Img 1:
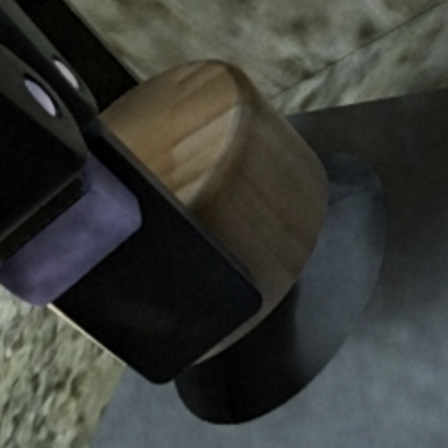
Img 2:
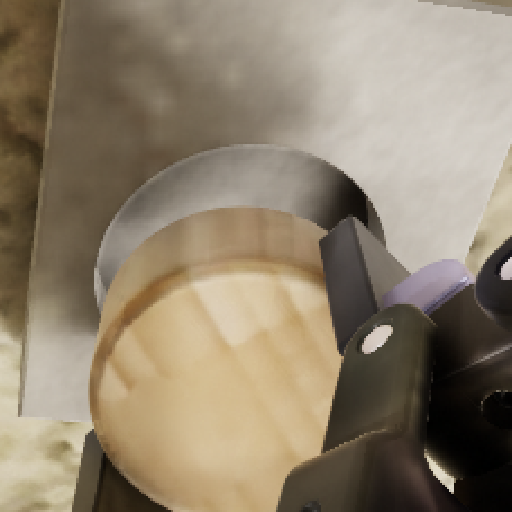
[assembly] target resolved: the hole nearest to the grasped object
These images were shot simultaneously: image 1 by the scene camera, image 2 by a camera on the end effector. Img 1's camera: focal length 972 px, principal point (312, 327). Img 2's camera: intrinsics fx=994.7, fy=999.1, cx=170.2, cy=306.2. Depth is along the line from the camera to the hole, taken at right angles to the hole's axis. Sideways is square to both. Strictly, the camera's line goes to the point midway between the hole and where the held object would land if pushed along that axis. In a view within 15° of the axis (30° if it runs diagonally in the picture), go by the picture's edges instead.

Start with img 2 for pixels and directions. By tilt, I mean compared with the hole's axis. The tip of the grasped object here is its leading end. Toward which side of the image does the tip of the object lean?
Right

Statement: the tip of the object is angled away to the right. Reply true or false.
true

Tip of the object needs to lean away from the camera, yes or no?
No

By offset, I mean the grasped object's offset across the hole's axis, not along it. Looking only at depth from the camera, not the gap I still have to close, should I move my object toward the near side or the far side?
Toward the near side.

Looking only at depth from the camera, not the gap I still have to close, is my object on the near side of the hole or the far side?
It's on the far side.

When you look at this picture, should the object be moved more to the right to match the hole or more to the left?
right
